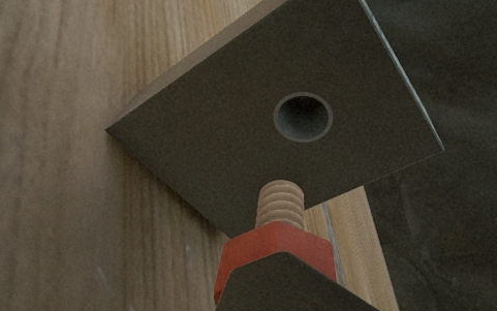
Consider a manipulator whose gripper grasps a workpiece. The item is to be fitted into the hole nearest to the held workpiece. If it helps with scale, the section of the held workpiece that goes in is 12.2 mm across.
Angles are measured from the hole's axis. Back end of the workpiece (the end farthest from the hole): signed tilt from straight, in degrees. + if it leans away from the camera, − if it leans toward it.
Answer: -3°

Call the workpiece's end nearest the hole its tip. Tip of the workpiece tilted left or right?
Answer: Left

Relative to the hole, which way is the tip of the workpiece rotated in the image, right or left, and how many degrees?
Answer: Left, 3 degrees

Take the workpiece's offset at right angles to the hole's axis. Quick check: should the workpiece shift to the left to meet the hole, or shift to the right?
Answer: It should shift to the right.

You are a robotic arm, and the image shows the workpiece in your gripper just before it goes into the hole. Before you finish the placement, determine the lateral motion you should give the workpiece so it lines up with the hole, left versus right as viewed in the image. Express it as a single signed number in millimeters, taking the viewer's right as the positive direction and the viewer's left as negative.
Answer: +4.6 mm

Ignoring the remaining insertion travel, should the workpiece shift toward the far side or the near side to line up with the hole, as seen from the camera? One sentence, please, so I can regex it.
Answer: It should shift toward the near side.
